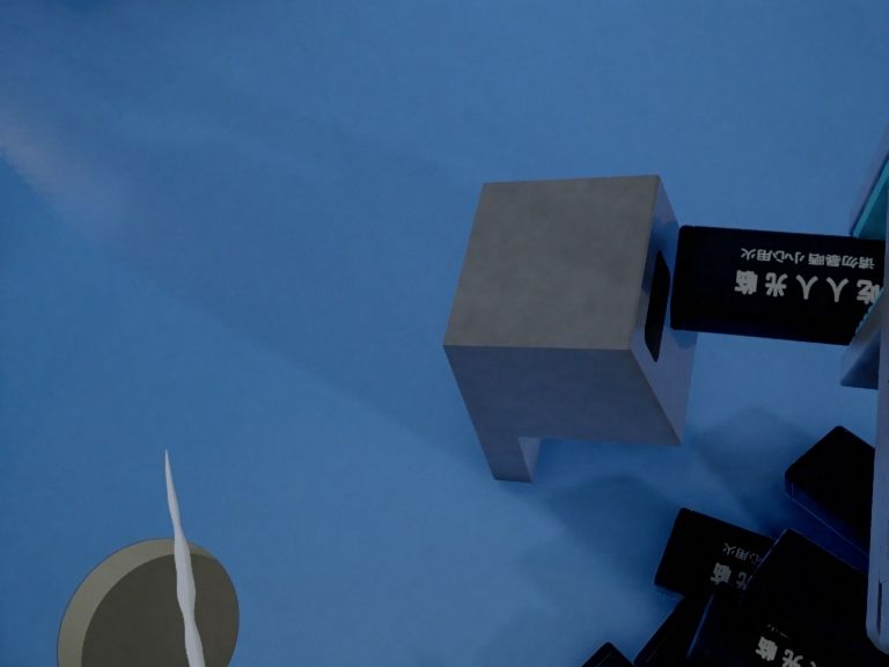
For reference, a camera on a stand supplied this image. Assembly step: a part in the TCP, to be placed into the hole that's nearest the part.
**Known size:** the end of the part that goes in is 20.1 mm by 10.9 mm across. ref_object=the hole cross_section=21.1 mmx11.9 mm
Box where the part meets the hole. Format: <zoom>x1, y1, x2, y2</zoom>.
<zoom>509, 80, 889, 460</zoom>
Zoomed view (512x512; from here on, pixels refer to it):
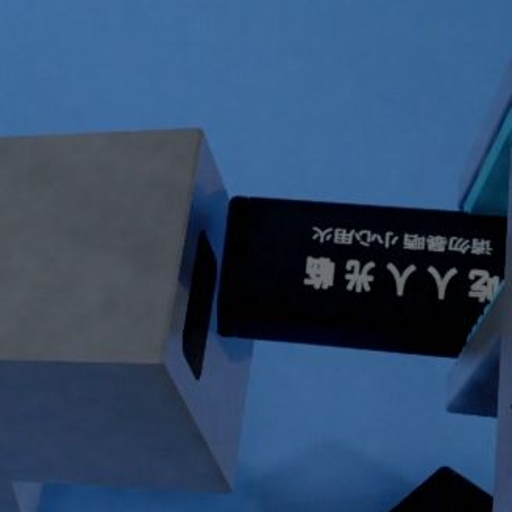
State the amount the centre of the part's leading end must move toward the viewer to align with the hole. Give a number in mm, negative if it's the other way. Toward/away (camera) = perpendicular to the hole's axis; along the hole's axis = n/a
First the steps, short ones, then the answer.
Leading end at [222, 265], hole at [200, 305]
Gap along the axis ≈ 2.8 mm
Pushed straight in, it lands at [203, 265]
Its miss has a component of 3.3 px away from the viewer
Scale that way ≈ 1.8 px/mm
Offset = 3.3 / 1.8 = 1.8 mm
Final answer: +1.8
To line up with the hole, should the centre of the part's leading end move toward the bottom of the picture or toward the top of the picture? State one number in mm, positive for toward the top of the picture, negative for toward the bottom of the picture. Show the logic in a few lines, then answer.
Leading end at [222, 265], hole at [200, 305]
Gap along the axis ≈ 2.8 mm
Pushed straight in, it lands at [203, 265]
Its miss has a component of 39.6 px toward the top of the picture
Scale that way ≈ 6.73 px/mm
Offset = 39.6 / 6.73 = 5.9 mm
Final answer: -5.9
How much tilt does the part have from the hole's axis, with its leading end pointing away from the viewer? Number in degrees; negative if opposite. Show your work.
If it were straight, the part would be seen about 75° from end-on
It's seen about 87° from end-on
Its rear end leans 87 - 75 = 12° away from the viewer, so its leading end points toward the viewer
Final answer: -12
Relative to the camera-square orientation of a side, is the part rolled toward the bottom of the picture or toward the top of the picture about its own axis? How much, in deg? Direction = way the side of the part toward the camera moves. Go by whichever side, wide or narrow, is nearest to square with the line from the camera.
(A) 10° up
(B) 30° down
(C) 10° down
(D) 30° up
D
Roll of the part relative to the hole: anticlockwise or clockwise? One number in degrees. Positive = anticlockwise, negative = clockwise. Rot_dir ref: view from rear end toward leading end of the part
0
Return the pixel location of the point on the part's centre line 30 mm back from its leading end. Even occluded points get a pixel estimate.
[435, 282]
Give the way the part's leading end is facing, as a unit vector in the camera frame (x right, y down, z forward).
[-0.96, -0.10, 0.25]
